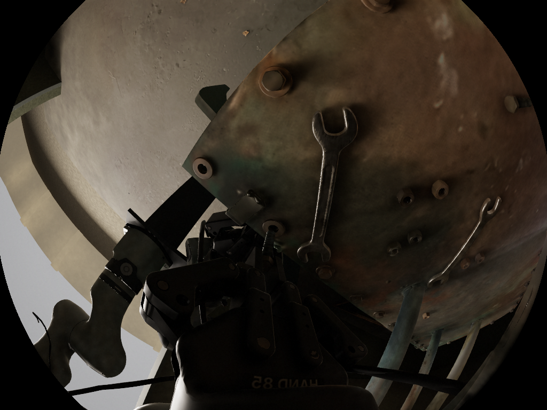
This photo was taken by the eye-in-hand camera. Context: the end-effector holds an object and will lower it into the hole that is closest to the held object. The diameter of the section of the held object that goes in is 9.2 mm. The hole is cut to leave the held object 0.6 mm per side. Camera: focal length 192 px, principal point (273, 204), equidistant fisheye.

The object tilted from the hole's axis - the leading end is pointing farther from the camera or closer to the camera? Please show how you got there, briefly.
If it were straight, the object would be seen about 47° from end-on
It's seen about 38° from end-on
Its tail end leans 47 - 38 = 9° closer to the camera, so its leading end points farther from the camera
Final answer: Farther

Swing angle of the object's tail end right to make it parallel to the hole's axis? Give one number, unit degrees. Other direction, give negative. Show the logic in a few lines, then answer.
Leading end at (271, 233)
30 mm back along its center line: (266, 253)
If it were straight, that would be at (263, 255)
The difference has a component of 2.3 px right
At about 1.1 px/mm, that's 2.3 / 1.1 = 2.1 mm
Its tail end leans asin(2.1 / 30) = 4° that way, so its leading end points left
Final answer: -4
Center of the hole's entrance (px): (273, 229)
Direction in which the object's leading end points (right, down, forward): [0.12, -0.48, 0.87]
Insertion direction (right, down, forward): [0.23, -0.58, 0.78]
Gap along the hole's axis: 4.7 mm
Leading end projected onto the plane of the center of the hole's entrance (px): (272, 230)
